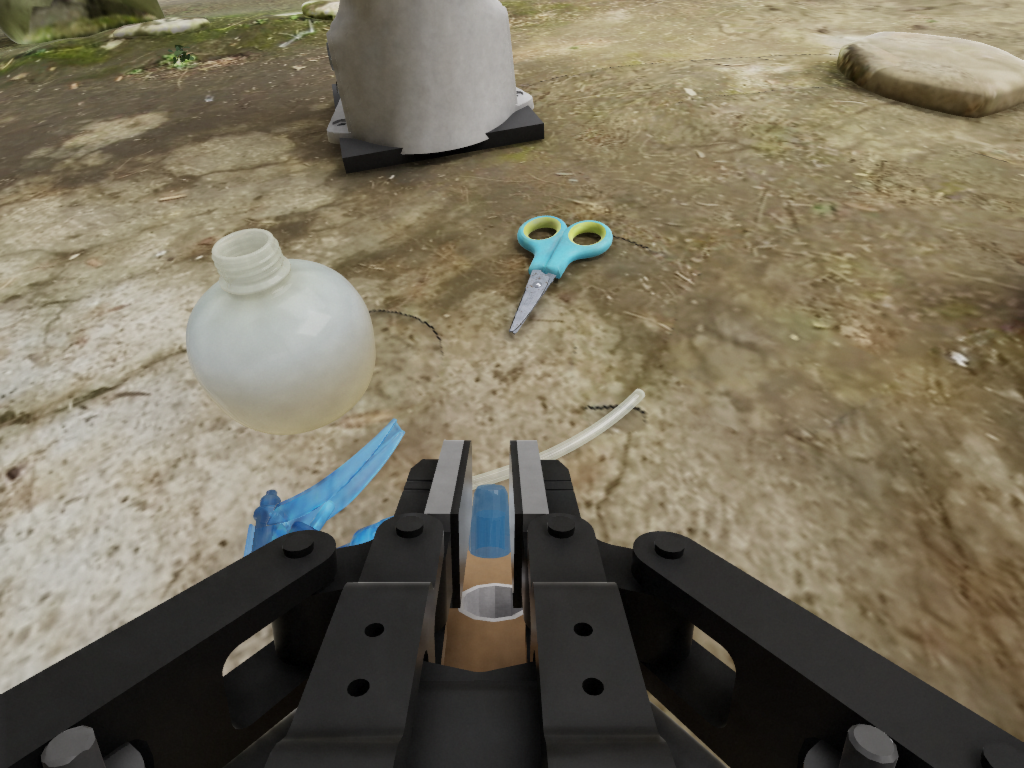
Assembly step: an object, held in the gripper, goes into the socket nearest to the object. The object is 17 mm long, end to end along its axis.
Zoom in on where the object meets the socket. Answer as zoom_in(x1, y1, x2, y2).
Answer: zoom_in(360, 440, 560, 640)
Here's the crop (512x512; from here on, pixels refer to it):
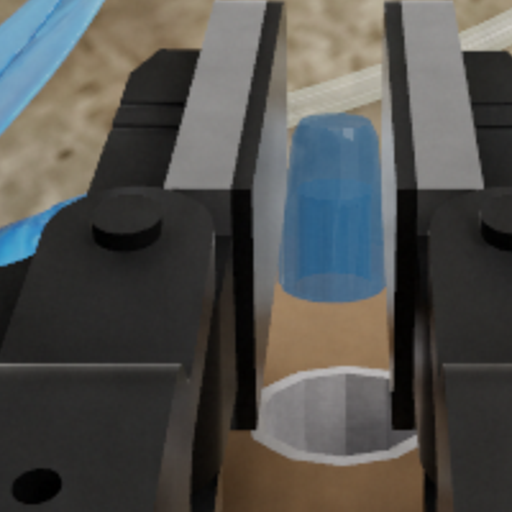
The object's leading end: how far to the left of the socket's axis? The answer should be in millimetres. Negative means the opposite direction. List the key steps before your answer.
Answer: Leading end at [333, 285], socket at [344, 412]
Gap along the axis ≈ 13.9 mm
Pushed straight in, it lands at [334, 413]
Its miss has a component of 10.5 px to the left
Scale that way ≈ 9.66 px/mm
Offset = 10.5 / 9.66 = 1.1 mm
Final answer: 1.1
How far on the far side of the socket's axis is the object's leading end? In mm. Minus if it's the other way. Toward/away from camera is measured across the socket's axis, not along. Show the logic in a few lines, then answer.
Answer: Leading end at [333, 285], socket at [344, 412]
Gap along the axis ≈ 13.9 mm
Pushed straight in, it lands at [334, 413]
Its miss has a component of 1.0 px nearer to the camera
Scale that way ≈ 4.79 px/mm
Offset = 1.0 / 4.79 = 0.2 mm
Final answer: -0.2
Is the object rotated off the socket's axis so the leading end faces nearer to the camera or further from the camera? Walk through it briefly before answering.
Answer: If it were straight, the object would be seen about 67° from end-on
It's seen about 71° from end-on
Its rear end leans 71 - 67 = 4° further from the camera, so its leading end points nearer to the camera
Final answer: Nearer
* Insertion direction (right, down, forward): [0.00, 0.99, 0.13]
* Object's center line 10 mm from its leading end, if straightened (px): [332, 191]
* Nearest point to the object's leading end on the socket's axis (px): [343, 284]
